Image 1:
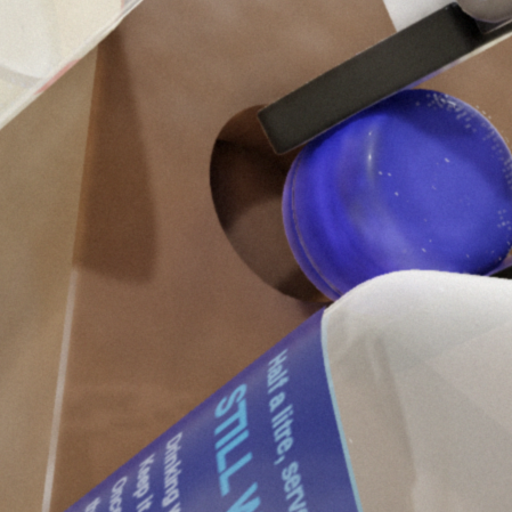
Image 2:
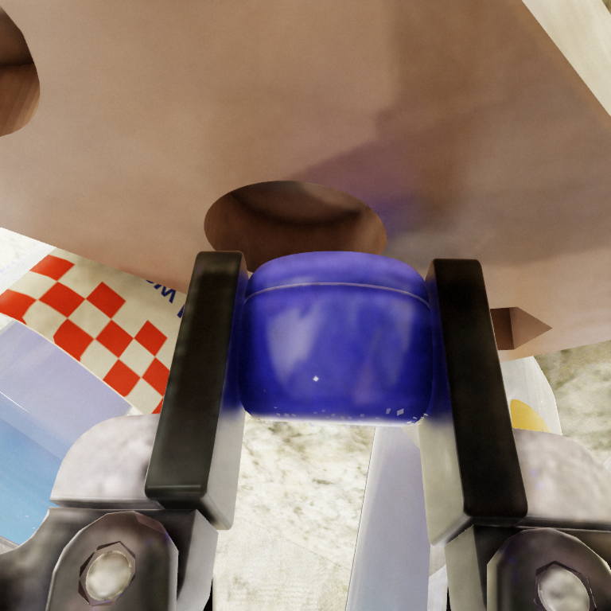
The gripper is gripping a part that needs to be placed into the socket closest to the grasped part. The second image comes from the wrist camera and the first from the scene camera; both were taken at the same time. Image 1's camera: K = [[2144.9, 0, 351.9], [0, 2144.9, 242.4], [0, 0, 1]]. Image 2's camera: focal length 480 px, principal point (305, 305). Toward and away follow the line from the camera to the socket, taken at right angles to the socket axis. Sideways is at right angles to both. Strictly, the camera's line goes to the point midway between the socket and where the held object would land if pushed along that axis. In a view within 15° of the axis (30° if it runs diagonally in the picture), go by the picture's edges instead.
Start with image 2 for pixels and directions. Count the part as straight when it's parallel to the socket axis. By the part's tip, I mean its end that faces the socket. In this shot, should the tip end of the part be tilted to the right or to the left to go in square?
It should be tilted to the right.

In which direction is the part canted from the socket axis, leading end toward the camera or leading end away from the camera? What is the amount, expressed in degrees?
Toward, 10 deg

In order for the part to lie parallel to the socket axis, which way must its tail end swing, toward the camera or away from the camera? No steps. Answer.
Toward

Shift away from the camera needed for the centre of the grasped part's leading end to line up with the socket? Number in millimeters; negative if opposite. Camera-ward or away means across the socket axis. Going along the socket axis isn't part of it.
2.0
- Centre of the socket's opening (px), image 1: (295, 203)
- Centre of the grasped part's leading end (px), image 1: (361, 223)
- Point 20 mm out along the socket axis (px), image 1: (381, 154)
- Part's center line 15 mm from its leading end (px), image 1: (417, 196)
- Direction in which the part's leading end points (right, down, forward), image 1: [-0.53, 0.26, 0.81]
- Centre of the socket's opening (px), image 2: (295, 240)
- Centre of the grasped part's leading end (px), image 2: (336, 279)
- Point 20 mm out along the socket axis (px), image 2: (286, 346)
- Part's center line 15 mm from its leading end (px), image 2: (333, 370)
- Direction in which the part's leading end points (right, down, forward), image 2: [0.04, -0.97, 0.25]
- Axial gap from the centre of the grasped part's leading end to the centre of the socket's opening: 8.5 mm
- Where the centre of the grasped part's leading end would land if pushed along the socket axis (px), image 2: (338, 236)
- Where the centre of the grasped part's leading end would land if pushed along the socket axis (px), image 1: (326, 243)
